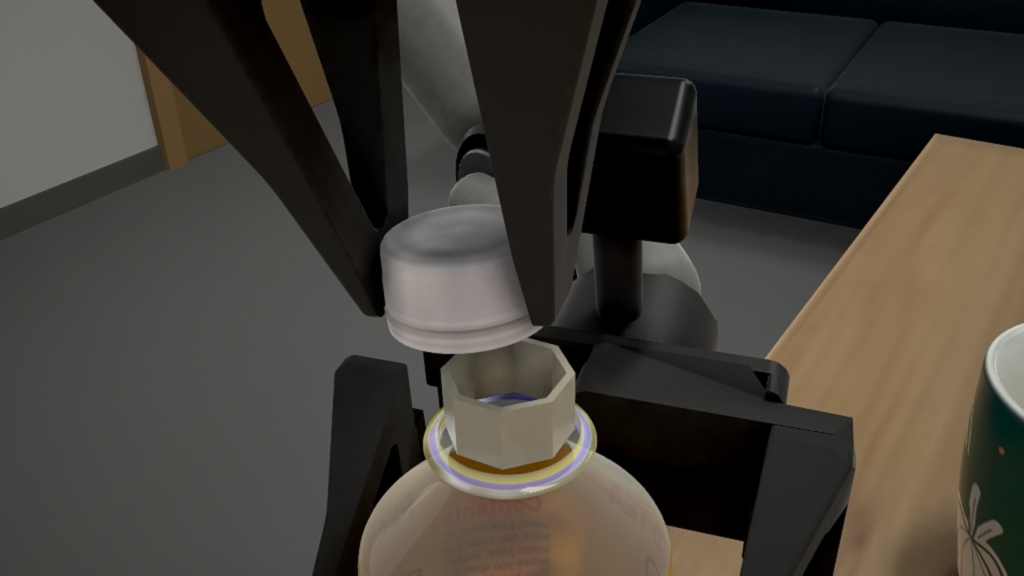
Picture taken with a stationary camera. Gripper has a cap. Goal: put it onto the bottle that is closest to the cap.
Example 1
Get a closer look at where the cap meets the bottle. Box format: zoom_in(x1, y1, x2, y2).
zoom_in(340, 200, 640, 500)
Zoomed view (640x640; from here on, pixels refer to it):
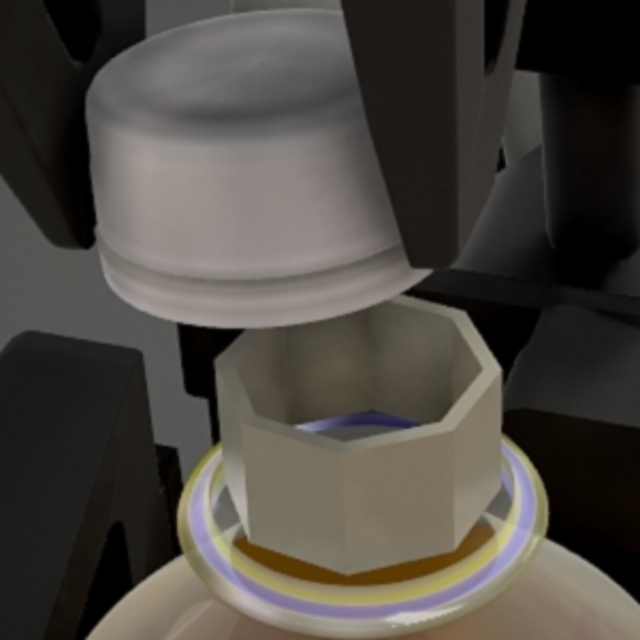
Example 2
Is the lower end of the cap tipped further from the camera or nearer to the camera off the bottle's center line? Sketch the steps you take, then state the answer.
If it were straight, the cap would be seen about 58° from end-on
It's seen about 64° from end-on
Its top leans 64 - 58 = 6° further from the camera, so its lower end points nearer to the camera
So: nearer
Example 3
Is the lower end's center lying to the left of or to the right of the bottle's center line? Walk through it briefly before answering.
Lower end at (279, 242), bottle at (357, 365)
Gap along the axis ≈ 8.1 mm
Pushed straight on, it lands at (283, 322)
Its miss has a component of 71.1 px to the left
Scale that way ≈ 11.78 px/mm
Offset = 71.1 / 11.78 = 6.0 mm
So: left
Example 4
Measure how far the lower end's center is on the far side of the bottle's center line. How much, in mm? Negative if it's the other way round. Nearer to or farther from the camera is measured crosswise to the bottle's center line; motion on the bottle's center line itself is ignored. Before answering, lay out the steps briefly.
Lower end at (279, 242), bottle at (357, 365)
Gap along the axis ≈ 8.1 mm
Pushed straight on, it lands at (283, 322)
Its miss has a component of 46.3 px further from the camera
Scale that way ≈ 6.69 px/mm
Offset = 46.3 / 6.69 = 6.9 mm
So: 6.9
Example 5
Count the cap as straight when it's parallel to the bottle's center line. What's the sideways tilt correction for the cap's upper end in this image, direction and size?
Right, 3°
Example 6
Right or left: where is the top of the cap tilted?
left
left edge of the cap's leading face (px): (102, 259)
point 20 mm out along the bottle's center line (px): (349, 156)
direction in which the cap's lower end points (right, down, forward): [0.09, 0.90, 0.42]
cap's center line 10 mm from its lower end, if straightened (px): (273, 138)
